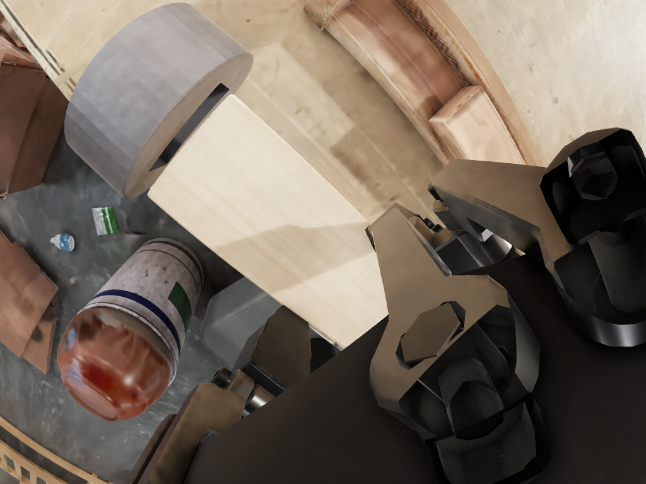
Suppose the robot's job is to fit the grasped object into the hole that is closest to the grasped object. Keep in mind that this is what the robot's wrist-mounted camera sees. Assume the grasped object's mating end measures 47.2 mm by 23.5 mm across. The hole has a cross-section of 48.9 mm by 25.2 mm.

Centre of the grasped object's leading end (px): (191, 144)
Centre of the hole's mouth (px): (189, 127)
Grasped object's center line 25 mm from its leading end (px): (239, 185)
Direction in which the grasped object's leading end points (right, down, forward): [-0.70, -0.62, -0.35]
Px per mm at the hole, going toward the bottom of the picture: 2.2
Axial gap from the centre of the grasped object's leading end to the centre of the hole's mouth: 10 mm
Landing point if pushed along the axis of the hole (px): (173, 128)
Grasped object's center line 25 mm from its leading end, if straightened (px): (239, 185)
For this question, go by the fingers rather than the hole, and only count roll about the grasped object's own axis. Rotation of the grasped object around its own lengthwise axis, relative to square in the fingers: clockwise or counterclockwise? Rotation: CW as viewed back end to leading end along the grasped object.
Clockwise
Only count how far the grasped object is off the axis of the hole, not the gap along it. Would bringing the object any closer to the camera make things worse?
Yes
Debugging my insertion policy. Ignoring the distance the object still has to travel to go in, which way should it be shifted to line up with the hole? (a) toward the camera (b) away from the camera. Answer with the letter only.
b
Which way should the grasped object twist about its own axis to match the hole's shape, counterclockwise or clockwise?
Counterclockwise
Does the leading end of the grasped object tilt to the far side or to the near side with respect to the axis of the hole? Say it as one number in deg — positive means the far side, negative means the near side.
1
